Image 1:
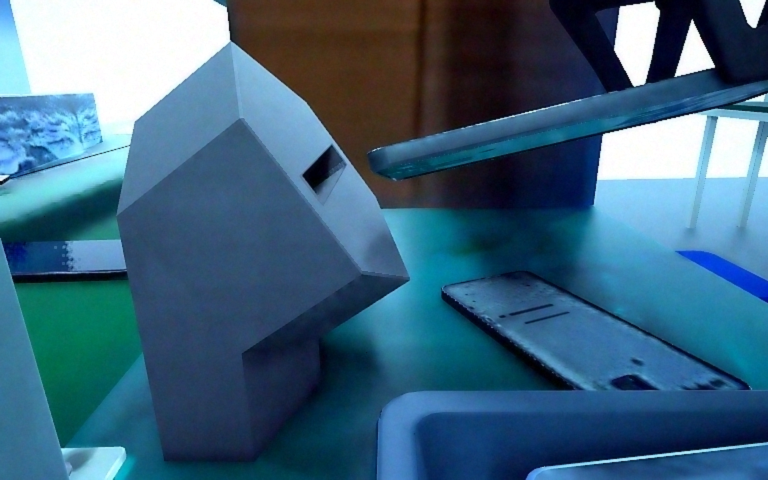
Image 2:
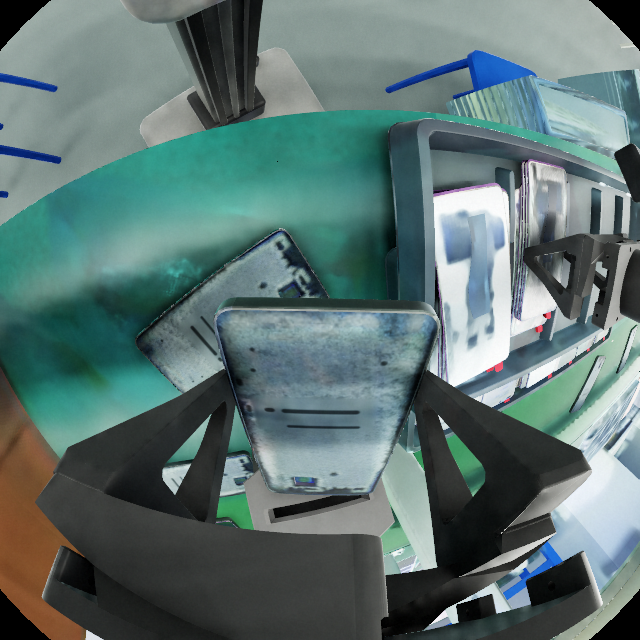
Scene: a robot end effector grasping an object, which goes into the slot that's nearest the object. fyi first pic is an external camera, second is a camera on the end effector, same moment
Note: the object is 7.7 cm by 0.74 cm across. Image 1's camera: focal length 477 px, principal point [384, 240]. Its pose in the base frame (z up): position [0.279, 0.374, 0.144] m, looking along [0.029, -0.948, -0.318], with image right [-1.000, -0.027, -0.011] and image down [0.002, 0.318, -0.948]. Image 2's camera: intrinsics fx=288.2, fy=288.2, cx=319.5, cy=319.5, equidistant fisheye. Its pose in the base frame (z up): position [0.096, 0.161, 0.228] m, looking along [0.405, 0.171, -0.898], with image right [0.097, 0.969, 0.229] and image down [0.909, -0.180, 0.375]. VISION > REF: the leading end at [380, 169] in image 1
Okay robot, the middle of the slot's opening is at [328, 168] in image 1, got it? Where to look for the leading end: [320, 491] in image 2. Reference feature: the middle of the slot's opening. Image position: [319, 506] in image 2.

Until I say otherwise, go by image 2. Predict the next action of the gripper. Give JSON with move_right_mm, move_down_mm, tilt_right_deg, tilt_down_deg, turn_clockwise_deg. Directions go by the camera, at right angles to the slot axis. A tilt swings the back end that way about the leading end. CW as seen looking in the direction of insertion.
{"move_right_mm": -0.2, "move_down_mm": 13.6, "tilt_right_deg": 2, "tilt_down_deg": 22, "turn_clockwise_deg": -16}
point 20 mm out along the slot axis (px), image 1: [365, 141]
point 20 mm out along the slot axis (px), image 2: [320, 508]
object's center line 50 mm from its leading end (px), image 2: [321, 463]
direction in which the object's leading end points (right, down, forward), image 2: [-0.01, 0.81, 0.59]
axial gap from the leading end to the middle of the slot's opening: 18.9 mm
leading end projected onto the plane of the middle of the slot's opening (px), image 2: [319, 490]
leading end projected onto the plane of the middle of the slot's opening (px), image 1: [345, 194]
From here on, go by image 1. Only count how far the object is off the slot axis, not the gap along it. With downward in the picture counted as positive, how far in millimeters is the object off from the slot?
+13.4 mm
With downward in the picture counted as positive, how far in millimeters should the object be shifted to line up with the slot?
-13.4 mm
